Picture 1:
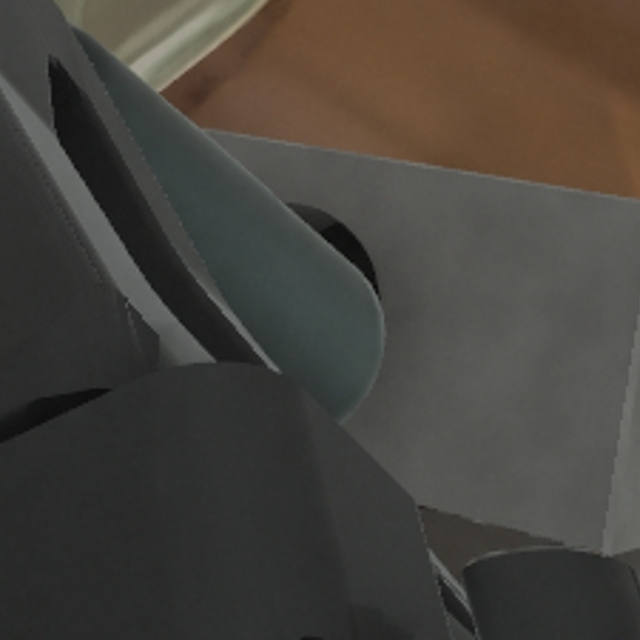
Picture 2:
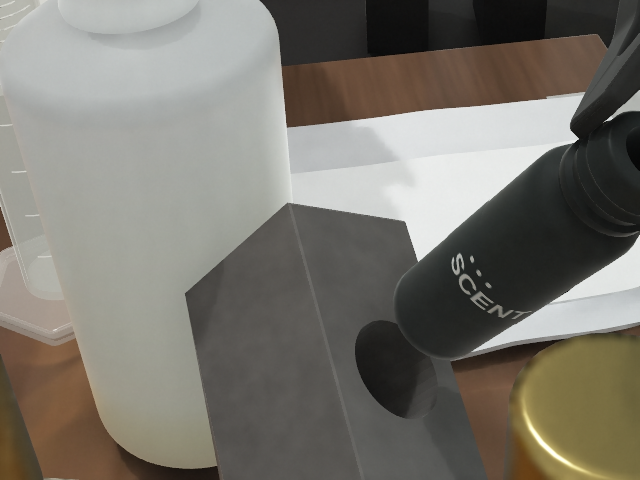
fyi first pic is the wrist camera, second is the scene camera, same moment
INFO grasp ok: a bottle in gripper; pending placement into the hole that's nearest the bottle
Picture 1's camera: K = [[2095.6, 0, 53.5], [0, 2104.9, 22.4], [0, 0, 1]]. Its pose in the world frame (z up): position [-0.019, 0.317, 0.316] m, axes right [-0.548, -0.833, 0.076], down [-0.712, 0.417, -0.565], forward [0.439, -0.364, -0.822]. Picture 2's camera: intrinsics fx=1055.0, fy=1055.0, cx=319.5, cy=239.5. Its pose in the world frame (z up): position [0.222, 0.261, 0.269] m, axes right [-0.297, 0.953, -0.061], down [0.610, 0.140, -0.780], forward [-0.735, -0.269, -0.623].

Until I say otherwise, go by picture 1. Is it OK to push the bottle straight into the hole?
No. Swing the bottle's rear end 18.7 degrees toward the bottom of the picture and 3.9 degrees nearer to the camera, pivoting on its leading end. Shift the bottle 5 mm toward the top of the picture and 7 mm further from the camera. Then slide it straight in.
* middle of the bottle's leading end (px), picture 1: [294, 351]
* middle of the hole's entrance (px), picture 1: [283, 307]
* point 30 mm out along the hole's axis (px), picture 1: [171, 301]
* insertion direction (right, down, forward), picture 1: [0.50, 0.14, 0.85]
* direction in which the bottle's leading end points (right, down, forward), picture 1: [0.52, 0.45, 0.73]
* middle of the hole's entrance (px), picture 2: [397, 368]
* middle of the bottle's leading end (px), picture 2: [436, 313]
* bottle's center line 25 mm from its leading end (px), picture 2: [488, 274]
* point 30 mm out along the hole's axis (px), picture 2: [486, 312]
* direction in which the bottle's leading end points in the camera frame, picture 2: [-0.35, 0.39, 0.85]
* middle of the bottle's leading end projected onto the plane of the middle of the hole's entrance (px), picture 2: [399, 337]
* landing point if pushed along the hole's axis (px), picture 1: [339, 352]
